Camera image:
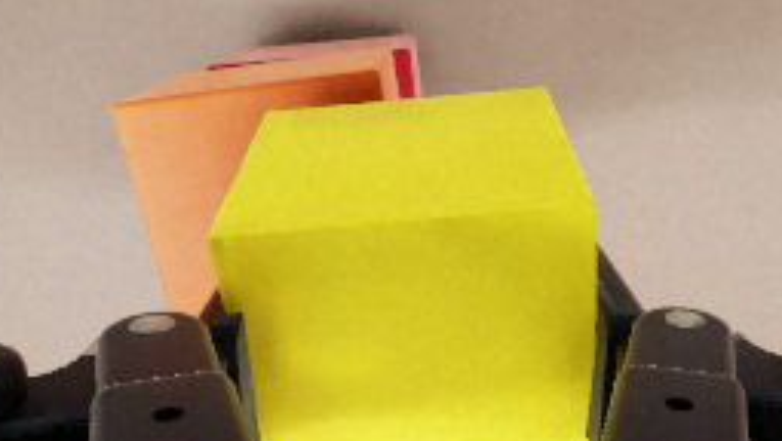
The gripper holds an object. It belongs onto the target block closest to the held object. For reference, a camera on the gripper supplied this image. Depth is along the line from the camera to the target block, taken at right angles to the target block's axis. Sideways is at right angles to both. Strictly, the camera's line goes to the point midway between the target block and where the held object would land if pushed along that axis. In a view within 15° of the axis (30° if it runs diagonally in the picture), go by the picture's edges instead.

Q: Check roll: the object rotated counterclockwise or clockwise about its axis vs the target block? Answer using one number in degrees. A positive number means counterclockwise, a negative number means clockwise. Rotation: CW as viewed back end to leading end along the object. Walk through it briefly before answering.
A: Across its leading end, its midline runs from (292, 236) to (551, 212)
Matched to the target block, that would run from (293, 242) to (551, 207)
So it's rolled about 3° clockwise
Final answer: -3

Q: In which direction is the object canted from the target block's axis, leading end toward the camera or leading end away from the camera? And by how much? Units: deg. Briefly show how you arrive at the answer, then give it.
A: Leading end at (422, 224)
30 mm back along its center line: (422, 308)
If it were straight, that would be at (420, 279)
The difference has a component of 27.9 px away from the camera
At about 6.05 px/mm, that's 27.9 / 6.05 = 4.6 mm
Its back end leans asin(4.6 / 30) = 9° that way, so its leading end points toward the camera
Final answer: 9° toward

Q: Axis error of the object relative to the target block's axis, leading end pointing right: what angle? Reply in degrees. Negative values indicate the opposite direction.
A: -4

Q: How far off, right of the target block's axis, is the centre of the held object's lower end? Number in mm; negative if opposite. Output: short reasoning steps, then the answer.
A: Leading end at (422, 224), target block at (273, 216)
Gap along the axis ≈ 6.2 mm
Pushed straight on, it lands at (422, 215)
Its miss has a component of 141.0 px right
Scale that way ≈ 5.28 px/mm
Offset = 141.0 / 5.28 = 26.7 mm
Final answer: 26.7

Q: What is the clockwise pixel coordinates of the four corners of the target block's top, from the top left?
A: (105, 103), (379, 66), (421, 316), (178, 351)

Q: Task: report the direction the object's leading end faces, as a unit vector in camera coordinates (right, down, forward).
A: [-0.07, -0.52, 0.85]
